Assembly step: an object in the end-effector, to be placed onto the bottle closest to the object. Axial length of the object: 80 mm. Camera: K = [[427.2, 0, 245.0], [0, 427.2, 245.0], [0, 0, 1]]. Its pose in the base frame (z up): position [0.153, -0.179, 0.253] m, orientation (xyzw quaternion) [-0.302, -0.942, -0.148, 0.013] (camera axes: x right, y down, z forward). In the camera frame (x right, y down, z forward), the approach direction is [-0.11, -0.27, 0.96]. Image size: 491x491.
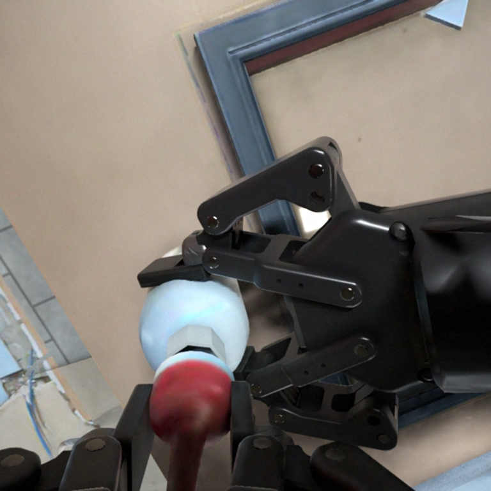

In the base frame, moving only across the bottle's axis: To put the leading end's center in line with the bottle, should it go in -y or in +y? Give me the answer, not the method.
-y

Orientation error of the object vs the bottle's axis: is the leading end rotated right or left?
right

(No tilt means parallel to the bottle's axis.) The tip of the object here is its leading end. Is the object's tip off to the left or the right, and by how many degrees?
The right, 4°
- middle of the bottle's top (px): (194, 370)

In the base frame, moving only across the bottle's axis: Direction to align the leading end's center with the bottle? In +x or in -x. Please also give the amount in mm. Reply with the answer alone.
1.2 mm -x
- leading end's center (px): (194, 384)

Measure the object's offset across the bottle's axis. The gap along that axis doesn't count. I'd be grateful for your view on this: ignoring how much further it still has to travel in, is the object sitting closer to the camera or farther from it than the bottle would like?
farther

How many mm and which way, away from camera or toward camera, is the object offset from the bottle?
2.1 mm away from the camera.
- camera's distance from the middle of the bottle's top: 17.7 cm
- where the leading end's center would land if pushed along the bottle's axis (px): (194, 375)

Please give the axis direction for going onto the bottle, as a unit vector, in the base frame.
[0.00, 0.00, -1.00]

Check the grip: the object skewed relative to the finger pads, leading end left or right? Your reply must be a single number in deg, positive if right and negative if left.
0

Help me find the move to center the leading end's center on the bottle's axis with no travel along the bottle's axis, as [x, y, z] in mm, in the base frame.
[-1.2, -1.7, 0.0]

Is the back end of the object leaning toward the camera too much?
No

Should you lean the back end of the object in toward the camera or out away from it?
toward
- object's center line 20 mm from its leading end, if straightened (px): (194, 418)

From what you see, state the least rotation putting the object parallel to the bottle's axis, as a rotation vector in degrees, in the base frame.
[1, -6, 0]
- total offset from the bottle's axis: 2.1 mm
